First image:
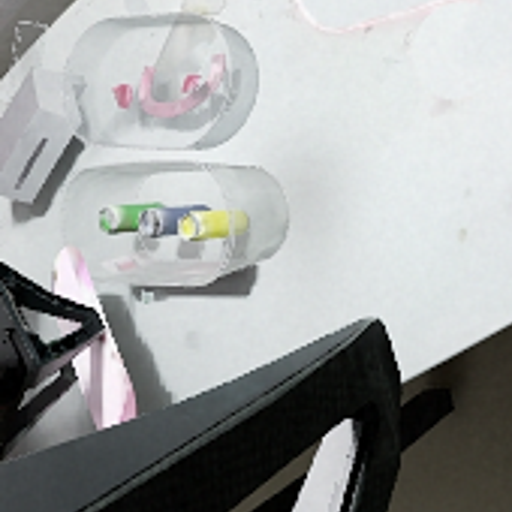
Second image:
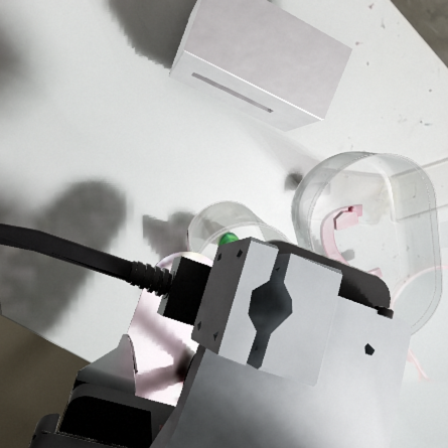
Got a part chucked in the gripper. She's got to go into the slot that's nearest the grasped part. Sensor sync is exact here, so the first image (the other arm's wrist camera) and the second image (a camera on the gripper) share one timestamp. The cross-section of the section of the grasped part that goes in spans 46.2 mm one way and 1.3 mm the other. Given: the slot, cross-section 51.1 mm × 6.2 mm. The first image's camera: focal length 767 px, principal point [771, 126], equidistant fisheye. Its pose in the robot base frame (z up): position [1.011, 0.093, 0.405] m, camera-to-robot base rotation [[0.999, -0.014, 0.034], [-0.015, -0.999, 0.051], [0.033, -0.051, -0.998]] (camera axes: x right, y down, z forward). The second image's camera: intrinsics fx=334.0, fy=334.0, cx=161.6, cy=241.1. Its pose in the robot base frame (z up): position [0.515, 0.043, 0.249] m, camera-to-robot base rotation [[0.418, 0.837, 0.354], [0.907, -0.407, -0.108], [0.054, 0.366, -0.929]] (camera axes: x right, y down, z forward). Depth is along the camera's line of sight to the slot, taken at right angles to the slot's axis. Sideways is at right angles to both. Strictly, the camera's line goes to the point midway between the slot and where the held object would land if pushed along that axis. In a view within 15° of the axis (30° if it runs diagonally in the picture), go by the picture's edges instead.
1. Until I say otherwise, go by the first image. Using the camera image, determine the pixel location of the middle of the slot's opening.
[30, 164]
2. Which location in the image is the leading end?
[58, 255]
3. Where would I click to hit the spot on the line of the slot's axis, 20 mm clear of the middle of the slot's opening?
[35, 185]
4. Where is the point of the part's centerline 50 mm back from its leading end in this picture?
[80, 322]
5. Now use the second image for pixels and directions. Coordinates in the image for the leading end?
[199, 253]
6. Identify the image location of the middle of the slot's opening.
[233, 93]
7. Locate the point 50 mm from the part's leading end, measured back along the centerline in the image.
[169, 334]
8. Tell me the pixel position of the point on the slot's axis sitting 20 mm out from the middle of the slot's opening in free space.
[220, 127]
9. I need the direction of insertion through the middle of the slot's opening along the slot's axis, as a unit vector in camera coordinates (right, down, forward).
[0.35, -0.93, -0.08]
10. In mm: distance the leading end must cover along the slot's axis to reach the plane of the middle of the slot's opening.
90.9 mm
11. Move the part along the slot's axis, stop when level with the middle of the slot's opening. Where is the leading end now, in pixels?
[259, 99]
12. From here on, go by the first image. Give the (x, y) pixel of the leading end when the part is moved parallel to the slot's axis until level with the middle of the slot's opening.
[30, 148]
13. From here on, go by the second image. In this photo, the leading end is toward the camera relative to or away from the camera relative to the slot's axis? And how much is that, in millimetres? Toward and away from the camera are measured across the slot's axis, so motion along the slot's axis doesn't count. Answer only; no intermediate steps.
Toward, 2.8 mm
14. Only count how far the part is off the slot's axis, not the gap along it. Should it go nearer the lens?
No
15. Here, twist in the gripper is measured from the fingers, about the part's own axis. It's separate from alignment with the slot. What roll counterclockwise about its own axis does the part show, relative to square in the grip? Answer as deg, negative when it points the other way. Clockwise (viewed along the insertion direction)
-2
